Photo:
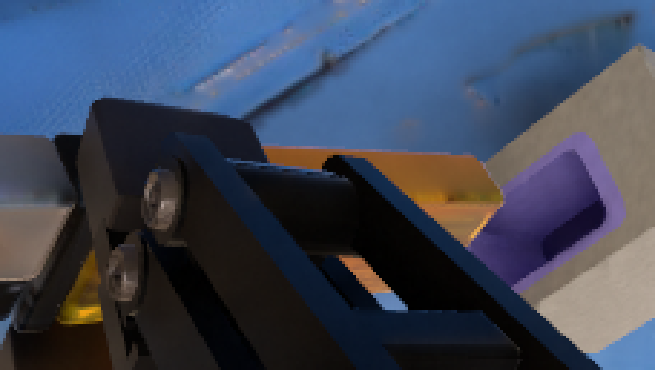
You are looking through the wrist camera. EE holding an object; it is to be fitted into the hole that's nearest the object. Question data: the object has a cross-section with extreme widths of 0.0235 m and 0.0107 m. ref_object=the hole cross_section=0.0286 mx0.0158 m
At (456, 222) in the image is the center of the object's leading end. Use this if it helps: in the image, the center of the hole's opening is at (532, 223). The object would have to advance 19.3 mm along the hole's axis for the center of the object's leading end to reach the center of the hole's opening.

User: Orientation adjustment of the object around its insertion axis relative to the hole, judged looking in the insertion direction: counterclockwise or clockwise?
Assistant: clockwise
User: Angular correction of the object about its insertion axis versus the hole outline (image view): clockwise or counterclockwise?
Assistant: clockwise
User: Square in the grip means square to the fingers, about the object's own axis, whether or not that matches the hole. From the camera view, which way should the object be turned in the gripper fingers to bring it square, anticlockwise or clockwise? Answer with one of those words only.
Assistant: anticlockwise
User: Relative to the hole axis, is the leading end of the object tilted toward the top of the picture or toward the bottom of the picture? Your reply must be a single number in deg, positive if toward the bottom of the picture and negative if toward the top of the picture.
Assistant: -9
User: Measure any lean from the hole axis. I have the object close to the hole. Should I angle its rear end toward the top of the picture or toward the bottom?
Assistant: Top
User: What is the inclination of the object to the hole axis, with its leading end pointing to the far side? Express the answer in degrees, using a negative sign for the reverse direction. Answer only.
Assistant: -4
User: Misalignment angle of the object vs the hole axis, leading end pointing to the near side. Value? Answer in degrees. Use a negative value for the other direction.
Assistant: +4
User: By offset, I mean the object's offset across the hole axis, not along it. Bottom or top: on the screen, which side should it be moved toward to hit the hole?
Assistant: top
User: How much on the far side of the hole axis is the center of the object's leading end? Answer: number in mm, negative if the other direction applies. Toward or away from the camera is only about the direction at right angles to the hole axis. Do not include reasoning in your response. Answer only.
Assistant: +2
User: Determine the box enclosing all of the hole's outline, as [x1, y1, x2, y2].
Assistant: [461, 144, 612, 300]
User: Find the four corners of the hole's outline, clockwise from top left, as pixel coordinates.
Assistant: (461, 228), (574, 144), (612, 218), (492, 300)
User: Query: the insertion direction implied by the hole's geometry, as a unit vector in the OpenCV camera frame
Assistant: [0.59, 0.14, 0.79]
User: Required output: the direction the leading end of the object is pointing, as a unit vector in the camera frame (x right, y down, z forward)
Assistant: [0.66, 0.00, 0.75]
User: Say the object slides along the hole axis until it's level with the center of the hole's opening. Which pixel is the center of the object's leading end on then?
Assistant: (521, 234)
